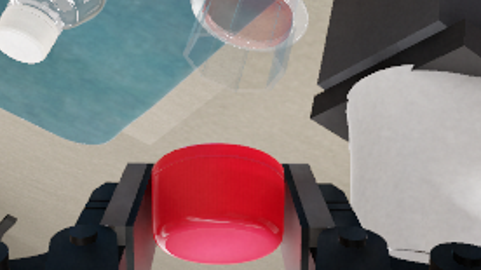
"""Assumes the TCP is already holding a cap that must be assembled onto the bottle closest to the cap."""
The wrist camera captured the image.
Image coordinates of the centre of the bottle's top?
[233, 63]
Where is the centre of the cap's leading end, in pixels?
[217, 172]
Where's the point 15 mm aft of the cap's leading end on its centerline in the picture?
[217, 234]
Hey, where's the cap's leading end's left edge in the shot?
[152, 168]
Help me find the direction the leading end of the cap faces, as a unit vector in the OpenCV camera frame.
[0.02, -0.78, 0.63]
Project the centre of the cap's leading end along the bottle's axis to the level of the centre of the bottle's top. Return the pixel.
[240, 93]
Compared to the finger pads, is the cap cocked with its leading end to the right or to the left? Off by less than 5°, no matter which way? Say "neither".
neither
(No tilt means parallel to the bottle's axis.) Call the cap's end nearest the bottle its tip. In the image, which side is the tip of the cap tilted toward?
Left
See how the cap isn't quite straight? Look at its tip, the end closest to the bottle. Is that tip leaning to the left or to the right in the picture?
Left
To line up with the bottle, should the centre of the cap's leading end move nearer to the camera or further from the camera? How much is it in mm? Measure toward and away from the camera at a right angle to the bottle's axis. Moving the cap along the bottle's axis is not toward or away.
nearer, 12.5 mm
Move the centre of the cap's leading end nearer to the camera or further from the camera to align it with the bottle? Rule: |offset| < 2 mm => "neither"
nearer
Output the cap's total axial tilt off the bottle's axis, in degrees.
15°
